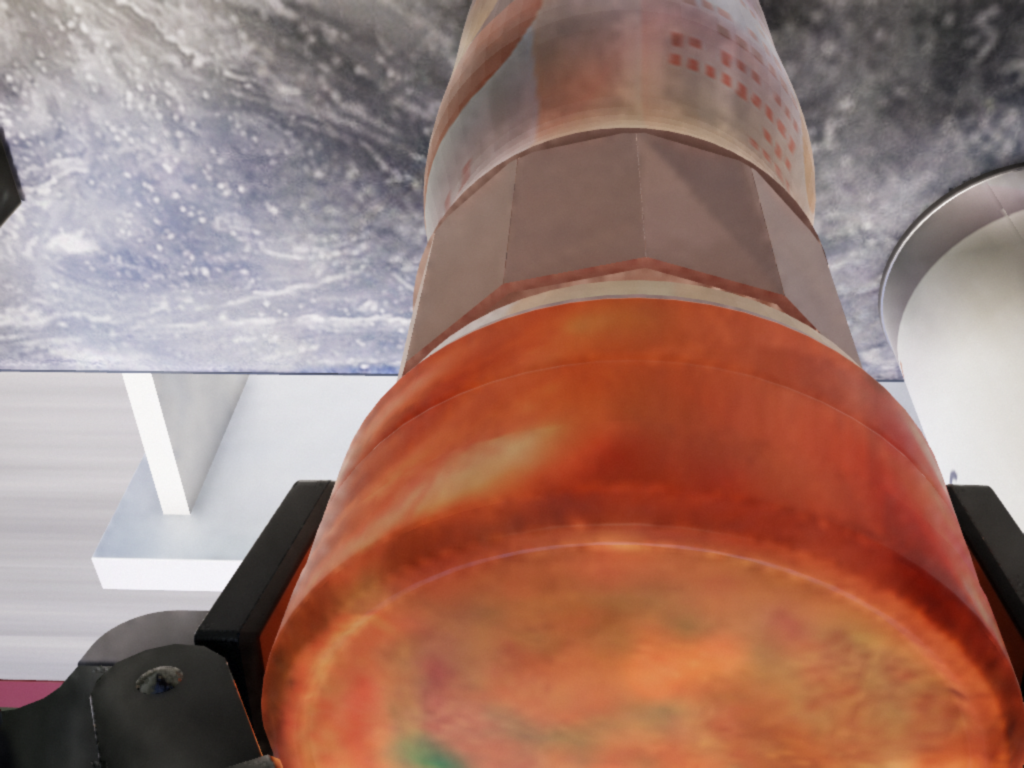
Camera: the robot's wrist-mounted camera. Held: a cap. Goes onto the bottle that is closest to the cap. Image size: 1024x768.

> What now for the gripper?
Swing the cap's tail end 2° to the right, pivoting on its leading end. Move the cap 0.8 mm to the left and 2.9 mm further from the camera. Then slide it straight on.
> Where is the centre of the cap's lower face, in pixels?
(633, 509)
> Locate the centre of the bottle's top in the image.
(625, 473)
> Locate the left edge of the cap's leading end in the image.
(368, 510)
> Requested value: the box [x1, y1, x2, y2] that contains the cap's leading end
[367, 277, 915, 682]
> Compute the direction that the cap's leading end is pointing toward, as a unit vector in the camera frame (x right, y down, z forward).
[0.09, -0.60, 0.79]
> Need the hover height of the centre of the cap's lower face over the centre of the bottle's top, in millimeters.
10.0 mm
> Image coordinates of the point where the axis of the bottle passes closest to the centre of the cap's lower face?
(627, 526)
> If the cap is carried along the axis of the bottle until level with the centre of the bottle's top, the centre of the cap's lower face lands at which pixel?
(631, 456)
